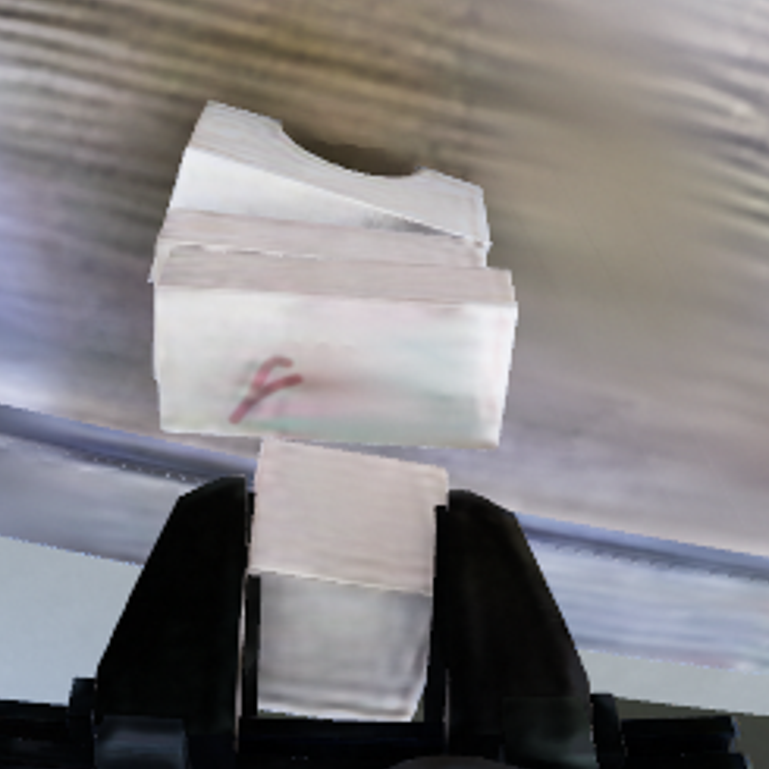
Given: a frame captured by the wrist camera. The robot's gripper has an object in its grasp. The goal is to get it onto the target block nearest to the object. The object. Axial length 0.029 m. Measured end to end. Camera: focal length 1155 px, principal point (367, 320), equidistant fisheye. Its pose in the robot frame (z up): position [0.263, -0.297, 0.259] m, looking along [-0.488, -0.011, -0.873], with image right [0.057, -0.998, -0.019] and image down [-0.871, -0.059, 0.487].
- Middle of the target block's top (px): (331, 373)
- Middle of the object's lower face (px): (337, 520)
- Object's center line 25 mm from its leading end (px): (335, 634)
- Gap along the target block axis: 22.6 mm
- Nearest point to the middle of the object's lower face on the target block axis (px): (325, 452)
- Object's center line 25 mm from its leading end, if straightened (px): (330, 631)
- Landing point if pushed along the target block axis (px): (342, 438)

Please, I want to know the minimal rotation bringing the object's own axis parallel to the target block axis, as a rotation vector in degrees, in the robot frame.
[-2, 1, 0]

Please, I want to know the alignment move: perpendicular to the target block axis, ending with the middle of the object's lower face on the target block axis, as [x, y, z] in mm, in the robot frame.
[13.0, 2.4, 0.0]

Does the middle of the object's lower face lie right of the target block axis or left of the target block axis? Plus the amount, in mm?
Right, 2.6 mm

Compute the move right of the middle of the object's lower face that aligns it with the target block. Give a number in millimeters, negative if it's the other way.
-2.6

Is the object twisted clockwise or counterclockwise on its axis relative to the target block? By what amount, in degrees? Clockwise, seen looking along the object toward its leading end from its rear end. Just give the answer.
Clockwise, 9 deg

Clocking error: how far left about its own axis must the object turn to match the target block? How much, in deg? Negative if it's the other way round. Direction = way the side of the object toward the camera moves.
9

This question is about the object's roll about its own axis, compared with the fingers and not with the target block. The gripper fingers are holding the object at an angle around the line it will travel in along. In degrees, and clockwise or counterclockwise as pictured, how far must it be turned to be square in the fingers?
9 degrees, counterclockwise

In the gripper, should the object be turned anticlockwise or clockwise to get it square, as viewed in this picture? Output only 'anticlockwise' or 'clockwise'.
anticlockwise

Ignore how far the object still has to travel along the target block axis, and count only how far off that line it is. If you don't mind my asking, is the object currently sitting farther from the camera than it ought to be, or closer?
farther

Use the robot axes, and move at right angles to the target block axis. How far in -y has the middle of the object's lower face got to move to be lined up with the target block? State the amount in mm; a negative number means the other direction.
-2.4

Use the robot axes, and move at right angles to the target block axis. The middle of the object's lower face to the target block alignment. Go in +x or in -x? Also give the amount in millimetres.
+x, 13.0 mm

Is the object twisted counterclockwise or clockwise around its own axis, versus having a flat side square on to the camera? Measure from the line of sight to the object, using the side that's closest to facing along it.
Clockwise
